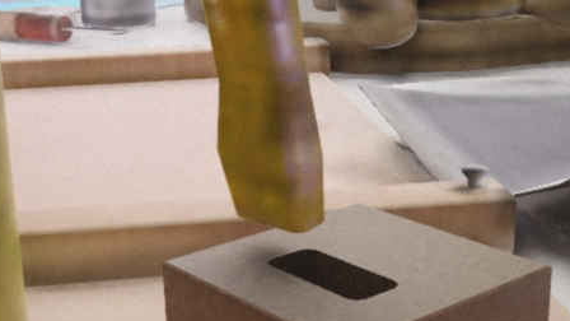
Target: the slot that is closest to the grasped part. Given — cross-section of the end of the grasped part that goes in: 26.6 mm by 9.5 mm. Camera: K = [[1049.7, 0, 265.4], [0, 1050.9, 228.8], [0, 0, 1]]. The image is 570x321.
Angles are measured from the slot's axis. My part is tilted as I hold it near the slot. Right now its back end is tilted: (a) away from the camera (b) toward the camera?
b
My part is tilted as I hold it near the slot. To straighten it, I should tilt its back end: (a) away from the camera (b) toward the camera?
a
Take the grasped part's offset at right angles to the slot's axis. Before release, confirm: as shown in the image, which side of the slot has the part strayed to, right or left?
Left
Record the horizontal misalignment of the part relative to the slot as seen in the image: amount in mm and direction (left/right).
11 mm left
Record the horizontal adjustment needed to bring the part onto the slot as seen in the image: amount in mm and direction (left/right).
11 mm right
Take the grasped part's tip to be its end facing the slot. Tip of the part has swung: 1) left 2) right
2
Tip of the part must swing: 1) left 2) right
1
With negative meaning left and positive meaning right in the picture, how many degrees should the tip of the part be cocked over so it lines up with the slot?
-7.6°
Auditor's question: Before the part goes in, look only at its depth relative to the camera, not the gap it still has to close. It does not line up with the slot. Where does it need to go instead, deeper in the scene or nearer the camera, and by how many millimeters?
Nearer the camera, 13 mm
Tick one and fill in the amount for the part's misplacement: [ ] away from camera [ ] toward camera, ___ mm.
Away from camera, 13 mm
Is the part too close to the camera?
No.
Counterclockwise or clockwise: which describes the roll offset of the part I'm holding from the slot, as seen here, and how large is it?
Counterclockwise, 6.9°.
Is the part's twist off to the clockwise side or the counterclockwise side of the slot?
counterclockwise
